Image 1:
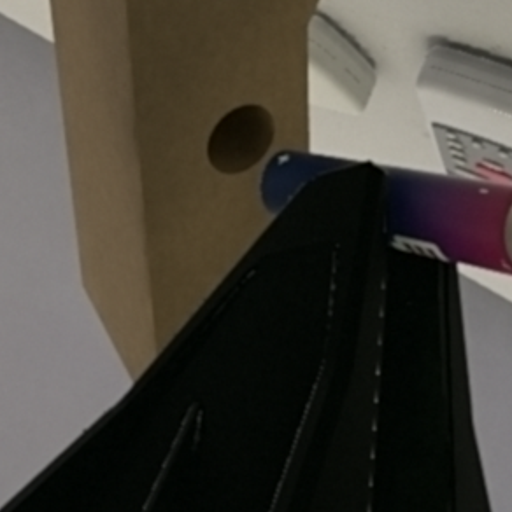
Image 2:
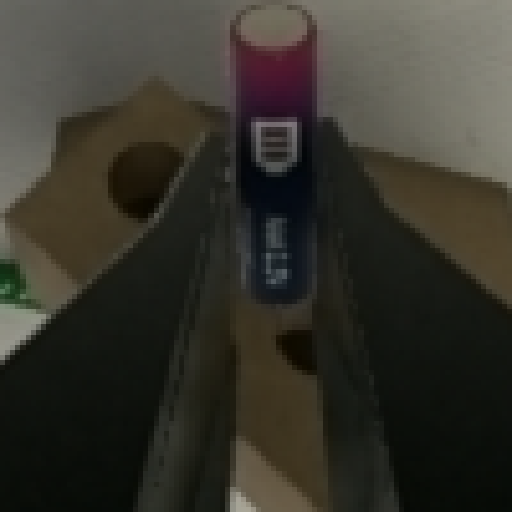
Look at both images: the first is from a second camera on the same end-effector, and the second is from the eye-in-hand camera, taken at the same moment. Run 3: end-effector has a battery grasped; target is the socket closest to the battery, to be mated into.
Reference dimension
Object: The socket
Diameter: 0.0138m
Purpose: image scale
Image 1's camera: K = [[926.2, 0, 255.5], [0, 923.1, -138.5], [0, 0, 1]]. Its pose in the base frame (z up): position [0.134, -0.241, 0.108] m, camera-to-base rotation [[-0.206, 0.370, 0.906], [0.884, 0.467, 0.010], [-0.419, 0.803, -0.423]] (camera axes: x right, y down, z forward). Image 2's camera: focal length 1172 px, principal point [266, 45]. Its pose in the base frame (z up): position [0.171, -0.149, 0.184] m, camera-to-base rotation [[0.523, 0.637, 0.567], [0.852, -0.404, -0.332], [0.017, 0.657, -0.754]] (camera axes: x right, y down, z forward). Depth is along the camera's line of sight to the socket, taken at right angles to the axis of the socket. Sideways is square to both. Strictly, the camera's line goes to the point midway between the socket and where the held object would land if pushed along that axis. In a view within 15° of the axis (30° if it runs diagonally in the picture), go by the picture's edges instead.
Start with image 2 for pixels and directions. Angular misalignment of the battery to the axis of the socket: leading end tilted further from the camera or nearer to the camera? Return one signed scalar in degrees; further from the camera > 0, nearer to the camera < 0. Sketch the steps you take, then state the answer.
Leading end at [279, 285]
30 mm back along its center line: [275, 121]
If it were straight, that would be at [302, 210]
The difference has a component of 82.3 px further from the camera
At about 7.94 px/mm, that's 82.3 / 7.94 = 10.4 mm
Its back end leans asin(10.4 / 30) = 20° that way, so its leading end points nearer to the camera
Final answer: -20
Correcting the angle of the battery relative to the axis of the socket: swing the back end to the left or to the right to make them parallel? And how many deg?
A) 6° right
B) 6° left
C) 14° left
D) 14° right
D
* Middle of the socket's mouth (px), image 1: [241, 139]
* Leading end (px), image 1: [277, 182]
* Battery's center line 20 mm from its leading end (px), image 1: [373, 201]
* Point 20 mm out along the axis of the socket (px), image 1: [301, 203]
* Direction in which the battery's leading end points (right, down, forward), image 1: [-0.64, 0.13, 0.75]
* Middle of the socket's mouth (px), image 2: [319, 331]
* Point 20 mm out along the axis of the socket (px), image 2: [336, 294]
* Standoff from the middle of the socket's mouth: 20.8 mm
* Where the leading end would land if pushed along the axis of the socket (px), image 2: [268, 324]
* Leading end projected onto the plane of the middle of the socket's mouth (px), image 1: [216, 116]
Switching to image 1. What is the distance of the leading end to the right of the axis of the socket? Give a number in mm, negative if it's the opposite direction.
-0.4
